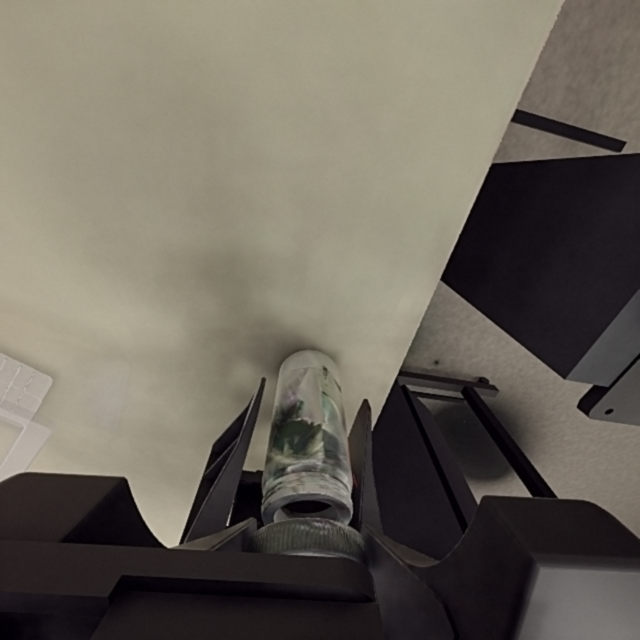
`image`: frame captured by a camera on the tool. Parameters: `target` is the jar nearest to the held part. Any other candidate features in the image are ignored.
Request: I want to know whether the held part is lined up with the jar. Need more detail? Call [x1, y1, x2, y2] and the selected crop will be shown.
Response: [210, 440, 370, 600]
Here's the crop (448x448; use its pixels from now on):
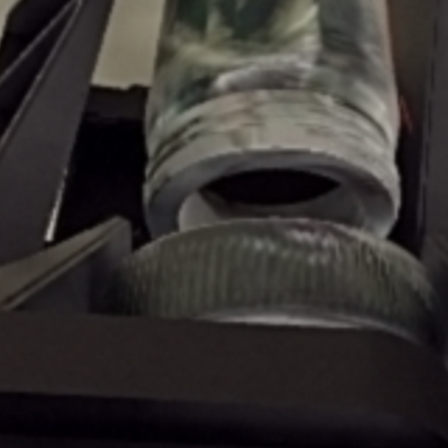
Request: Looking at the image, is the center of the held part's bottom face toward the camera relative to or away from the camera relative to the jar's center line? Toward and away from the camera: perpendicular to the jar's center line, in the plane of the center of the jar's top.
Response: toward
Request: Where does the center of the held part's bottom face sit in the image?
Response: (270, 301)
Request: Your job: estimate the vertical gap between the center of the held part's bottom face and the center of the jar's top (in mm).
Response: 14.0 mm
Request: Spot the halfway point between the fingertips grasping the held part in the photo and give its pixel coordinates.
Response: (269, 249)
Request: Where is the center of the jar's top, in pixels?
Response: (271, 220)
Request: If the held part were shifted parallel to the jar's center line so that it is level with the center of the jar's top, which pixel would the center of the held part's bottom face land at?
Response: (271, 202)
